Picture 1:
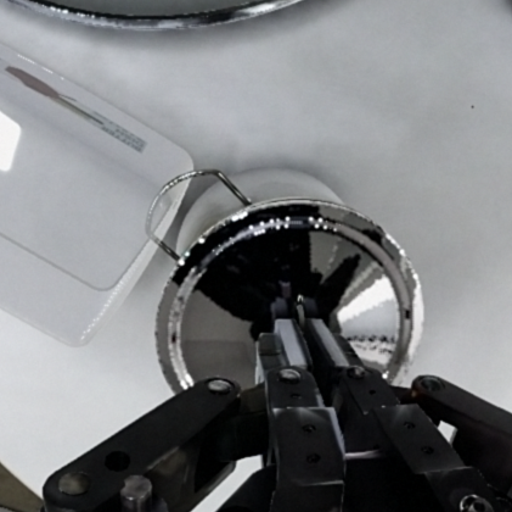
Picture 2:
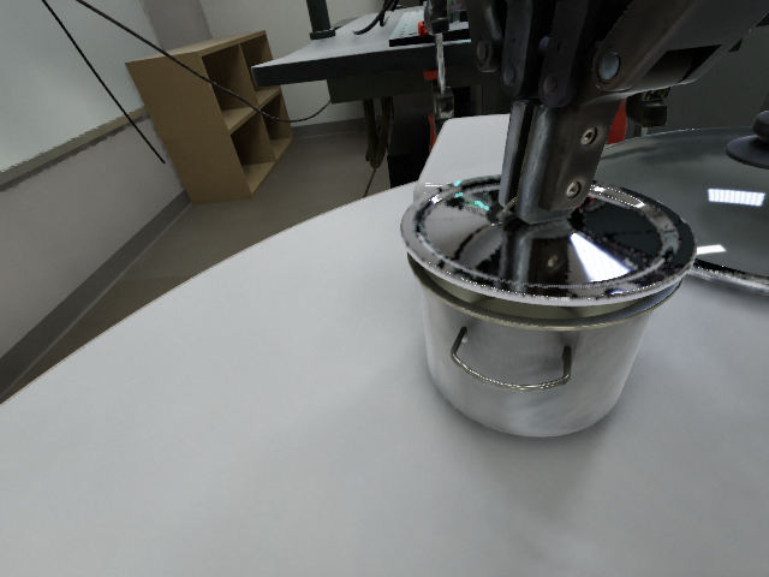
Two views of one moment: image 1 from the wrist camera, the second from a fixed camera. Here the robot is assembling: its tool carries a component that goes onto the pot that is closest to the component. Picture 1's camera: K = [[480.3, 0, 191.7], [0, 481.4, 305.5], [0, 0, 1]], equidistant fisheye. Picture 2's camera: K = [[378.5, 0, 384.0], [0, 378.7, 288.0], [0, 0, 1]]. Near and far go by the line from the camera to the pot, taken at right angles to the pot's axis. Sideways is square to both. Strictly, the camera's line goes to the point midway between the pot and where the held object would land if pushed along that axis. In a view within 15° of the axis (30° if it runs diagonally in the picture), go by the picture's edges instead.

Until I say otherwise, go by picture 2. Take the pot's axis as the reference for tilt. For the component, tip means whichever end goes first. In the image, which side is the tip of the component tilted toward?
Left
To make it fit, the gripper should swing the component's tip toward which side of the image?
Right
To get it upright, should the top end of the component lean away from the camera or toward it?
toward
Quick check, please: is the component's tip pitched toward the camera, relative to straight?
Yes
